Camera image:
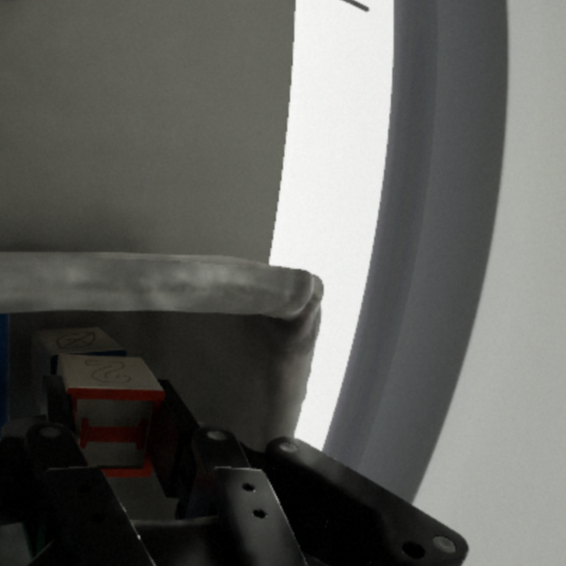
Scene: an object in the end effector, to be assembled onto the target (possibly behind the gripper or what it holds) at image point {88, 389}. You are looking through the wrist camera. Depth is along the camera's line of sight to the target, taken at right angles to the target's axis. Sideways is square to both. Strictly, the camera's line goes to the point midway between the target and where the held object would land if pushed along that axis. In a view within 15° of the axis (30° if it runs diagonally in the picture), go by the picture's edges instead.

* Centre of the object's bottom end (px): (96, 395)
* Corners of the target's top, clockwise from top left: (50, 355), (127, 349), (122, 419), (49, 428)
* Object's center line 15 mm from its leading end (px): (103, 414)
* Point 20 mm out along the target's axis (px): (107, 412)
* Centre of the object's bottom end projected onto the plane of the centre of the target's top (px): (83, 380)
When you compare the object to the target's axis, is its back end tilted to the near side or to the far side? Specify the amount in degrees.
8° to the near side
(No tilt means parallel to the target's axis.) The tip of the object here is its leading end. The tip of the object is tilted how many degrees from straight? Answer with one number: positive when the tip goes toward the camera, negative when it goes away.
-8°
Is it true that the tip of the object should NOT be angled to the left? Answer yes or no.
no
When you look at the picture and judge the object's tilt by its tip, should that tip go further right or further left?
The tip should go further left.
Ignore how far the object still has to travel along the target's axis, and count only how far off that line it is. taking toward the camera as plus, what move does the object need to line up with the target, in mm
-4.3 mm
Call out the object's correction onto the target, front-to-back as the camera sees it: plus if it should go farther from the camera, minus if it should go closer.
+4.3 mm
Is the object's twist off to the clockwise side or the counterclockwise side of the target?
clockwise
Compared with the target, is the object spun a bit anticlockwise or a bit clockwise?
clockwise
